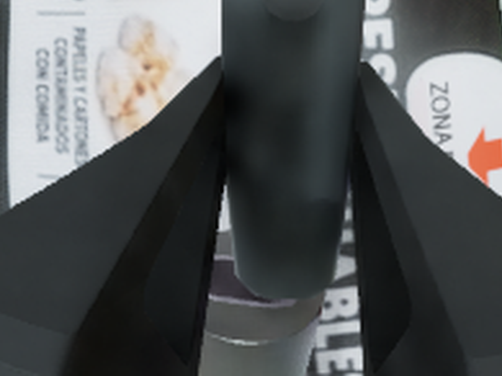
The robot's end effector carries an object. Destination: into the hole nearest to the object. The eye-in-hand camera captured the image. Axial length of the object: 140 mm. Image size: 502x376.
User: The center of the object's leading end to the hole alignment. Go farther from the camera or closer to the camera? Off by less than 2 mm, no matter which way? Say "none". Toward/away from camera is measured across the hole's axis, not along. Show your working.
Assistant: Leading end at (285, 285), hole at (246, 280)
Gap along the axis ≈ 13.1 mm
Pushed straight in, it lands at (280, 311)
Its miss has a component of 26.3 px closer to the camera
Scale that way ≈ 2.53 px/mm
Offset = 26.3 / 2.53 = 10.4 mm
Answer: farther

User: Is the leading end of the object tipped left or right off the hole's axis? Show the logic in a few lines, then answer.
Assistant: Leading end at (285, 285)
50 mm back along its center line: (289, 142)
If it were straight, that would be at (308, 144)
The difference has a component of 19.1 px left
At about 4.73 px/mm, that's 19.1 / 4.73 = 4.0 mm
Its rear end leans asin(4.0 / 50) = 5° that way, so its leading end points right
Answer: right

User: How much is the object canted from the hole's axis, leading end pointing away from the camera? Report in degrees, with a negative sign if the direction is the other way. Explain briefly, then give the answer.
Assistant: If it were straight, the object would be seen about 39° from end-on
It's seen about 39° from end-on
Its rear end leans 39 - 39 = 0°
Answer: 0

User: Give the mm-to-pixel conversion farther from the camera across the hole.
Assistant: 2.4

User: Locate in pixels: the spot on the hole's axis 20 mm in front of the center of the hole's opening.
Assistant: (250, 238)
